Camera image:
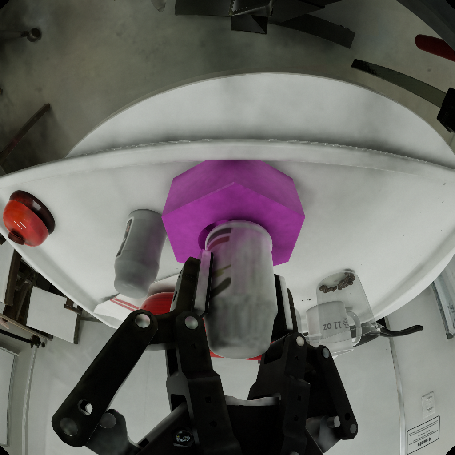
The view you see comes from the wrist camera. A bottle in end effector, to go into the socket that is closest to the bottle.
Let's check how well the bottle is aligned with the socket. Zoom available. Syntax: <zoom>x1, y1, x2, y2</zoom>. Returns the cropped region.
<zoom>110, 160, 350, 400</zoom>
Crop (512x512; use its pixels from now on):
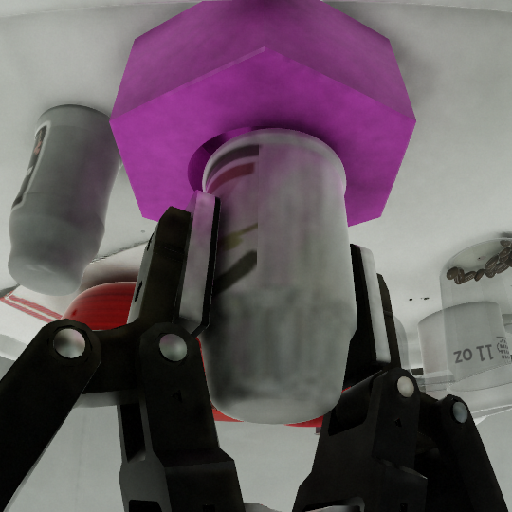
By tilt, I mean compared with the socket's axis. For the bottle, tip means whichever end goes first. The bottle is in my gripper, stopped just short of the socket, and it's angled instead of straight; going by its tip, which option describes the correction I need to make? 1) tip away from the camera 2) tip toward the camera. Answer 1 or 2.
2
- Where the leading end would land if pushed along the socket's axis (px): (273, 169)
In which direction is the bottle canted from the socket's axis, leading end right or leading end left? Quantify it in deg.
Right, 1 deg
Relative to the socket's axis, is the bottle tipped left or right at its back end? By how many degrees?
Left, 1 deg
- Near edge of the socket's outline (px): (260, 126)
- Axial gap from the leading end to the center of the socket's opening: 5.3 mm
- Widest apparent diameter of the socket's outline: 150 px
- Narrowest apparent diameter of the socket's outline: 91 px
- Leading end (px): (274, 182)
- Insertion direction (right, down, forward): [0.01, -0.75, 0.66]
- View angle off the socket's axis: 53 deg
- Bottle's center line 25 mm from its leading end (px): (274, 247)
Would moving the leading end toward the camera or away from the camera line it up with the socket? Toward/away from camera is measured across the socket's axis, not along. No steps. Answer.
Away
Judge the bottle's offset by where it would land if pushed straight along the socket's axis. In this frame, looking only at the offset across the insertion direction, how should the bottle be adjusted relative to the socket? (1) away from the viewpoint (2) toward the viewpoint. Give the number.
1
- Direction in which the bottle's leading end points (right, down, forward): [0.03, -0.64, 0.77]
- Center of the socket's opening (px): (262, 177)
